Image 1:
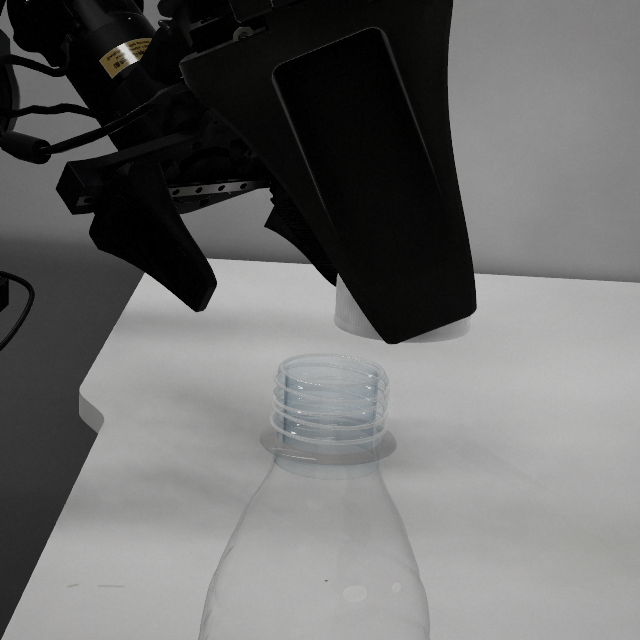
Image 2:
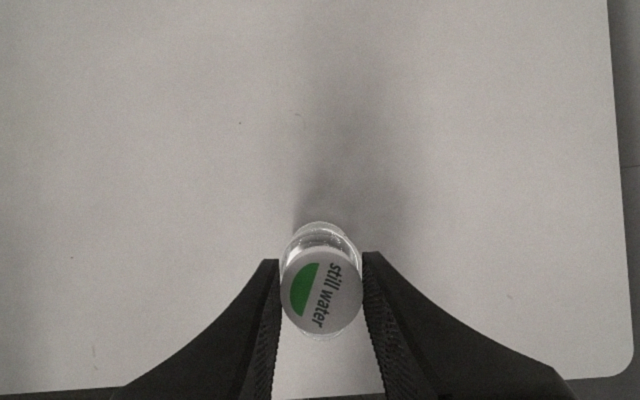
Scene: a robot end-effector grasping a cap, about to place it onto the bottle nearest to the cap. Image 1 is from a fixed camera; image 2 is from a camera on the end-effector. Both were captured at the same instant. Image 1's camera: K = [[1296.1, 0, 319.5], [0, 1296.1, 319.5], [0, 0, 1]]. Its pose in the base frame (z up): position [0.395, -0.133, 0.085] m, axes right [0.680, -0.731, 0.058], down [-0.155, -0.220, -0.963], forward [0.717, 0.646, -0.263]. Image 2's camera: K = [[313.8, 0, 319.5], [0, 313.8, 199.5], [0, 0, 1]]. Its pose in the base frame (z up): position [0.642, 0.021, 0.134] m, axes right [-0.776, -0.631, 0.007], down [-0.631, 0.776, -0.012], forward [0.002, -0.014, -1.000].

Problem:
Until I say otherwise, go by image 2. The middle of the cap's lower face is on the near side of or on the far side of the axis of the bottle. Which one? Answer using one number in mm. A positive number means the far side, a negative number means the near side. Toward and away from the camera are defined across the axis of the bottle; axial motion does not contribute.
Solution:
-15.4

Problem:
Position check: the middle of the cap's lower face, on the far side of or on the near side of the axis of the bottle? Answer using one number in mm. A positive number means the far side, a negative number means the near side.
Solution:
-15.4

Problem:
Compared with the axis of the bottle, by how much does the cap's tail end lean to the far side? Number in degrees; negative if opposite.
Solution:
1

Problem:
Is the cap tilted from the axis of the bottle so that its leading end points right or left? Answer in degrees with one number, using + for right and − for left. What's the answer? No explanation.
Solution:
0

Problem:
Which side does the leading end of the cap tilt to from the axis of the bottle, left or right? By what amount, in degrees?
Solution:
0°

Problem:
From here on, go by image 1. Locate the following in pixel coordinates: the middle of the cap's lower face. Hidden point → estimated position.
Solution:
(402, 323)

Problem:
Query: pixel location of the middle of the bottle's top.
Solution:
(332, 367)

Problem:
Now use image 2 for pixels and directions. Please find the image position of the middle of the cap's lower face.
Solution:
(321, 284)

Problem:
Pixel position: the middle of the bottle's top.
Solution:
(322, 312)

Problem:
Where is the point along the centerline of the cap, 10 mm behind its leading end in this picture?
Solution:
(321, 292)

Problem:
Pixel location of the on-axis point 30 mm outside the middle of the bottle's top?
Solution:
(323, 343)

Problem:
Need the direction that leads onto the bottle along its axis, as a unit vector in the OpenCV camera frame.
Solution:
[-0.01, 0.01, 1.00]

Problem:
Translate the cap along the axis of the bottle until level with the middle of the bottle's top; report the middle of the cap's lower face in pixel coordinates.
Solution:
(321, 277)

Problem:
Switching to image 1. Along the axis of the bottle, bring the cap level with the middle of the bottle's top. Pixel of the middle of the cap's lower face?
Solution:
(398, 372)

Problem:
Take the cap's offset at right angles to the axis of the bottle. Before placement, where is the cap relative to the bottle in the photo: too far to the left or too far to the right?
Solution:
It's too far to the right.

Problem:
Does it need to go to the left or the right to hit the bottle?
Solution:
left
